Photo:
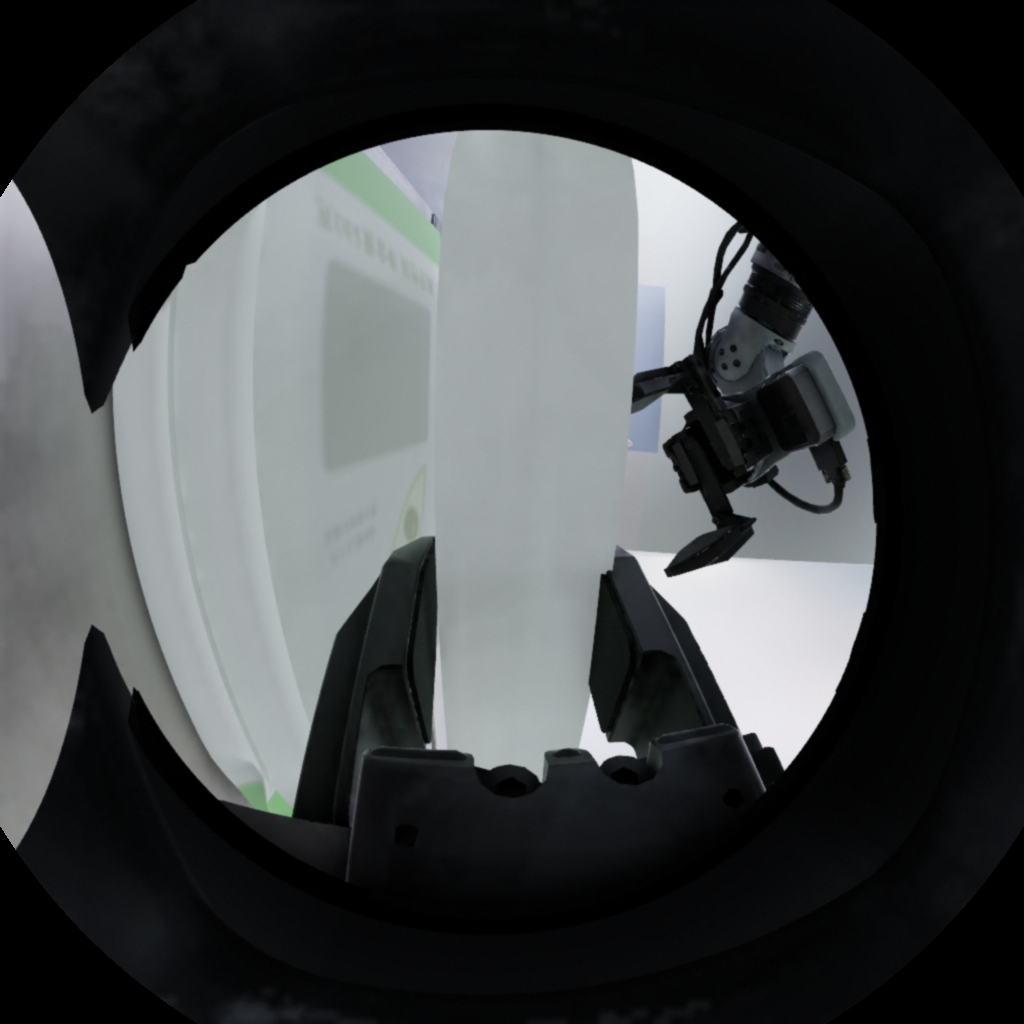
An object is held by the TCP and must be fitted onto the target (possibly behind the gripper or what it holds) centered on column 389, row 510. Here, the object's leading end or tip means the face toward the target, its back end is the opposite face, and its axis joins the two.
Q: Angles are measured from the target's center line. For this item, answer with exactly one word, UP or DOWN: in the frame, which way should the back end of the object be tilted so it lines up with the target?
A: DOWN

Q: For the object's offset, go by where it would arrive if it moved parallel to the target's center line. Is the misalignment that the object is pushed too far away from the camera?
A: No

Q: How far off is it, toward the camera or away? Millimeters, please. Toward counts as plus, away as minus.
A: +3 mm

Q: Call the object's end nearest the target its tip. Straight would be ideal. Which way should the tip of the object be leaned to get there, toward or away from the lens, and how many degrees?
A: Away from the lens, 13°
